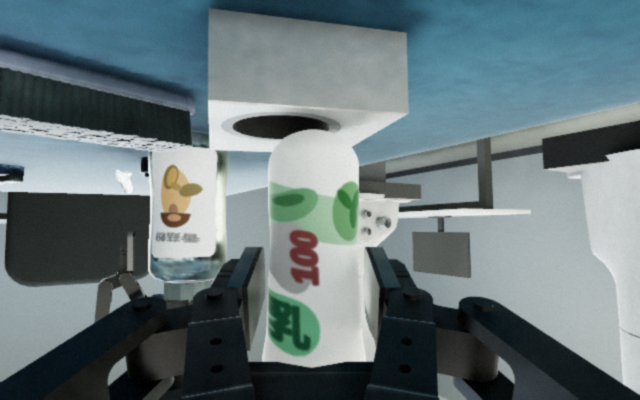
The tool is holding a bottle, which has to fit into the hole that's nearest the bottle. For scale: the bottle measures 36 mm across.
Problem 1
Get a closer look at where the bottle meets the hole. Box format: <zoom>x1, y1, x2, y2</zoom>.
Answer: <zoom>170, 40, 530, 400</zoom>
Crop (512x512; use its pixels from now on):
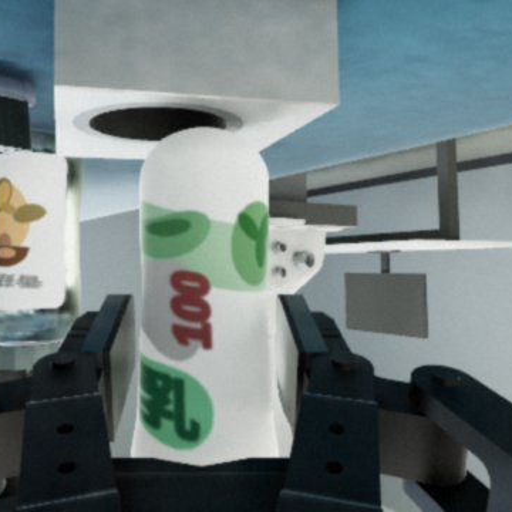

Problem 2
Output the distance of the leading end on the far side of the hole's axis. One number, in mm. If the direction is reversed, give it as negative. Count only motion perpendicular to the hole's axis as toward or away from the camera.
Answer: -4

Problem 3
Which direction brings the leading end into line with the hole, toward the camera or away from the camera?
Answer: away

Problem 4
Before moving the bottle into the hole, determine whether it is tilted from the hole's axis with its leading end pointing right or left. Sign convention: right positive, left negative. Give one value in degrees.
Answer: 1

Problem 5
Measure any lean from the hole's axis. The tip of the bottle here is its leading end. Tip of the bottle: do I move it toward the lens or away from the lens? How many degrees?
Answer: Toward the lens, 13°

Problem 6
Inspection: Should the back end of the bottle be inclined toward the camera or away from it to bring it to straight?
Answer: The back end should be inclined 13° away from the camera.

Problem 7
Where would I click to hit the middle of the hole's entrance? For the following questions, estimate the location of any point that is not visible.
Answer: [159, 125]

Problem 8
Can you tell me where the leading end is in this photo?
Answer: [204, 140]

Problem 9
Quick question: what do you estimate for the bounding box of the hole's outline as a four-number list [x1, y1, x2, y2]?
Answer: [88, 106, 227, 140]

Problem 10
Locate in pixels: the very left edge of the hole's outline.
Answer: [89, 125]

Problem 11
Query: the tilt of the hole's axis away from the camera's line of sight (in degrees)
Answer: 76

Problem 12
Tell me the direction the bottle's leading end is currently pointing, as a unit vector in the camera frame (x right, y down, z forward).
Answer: [-0.01, -0.96, 0.29]

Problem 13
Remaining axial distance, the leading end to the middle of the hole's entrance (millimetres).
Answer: 5 mm

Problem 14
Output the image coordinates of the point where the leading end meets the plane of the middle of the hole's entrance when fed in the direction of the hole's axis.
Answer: [203, 122]
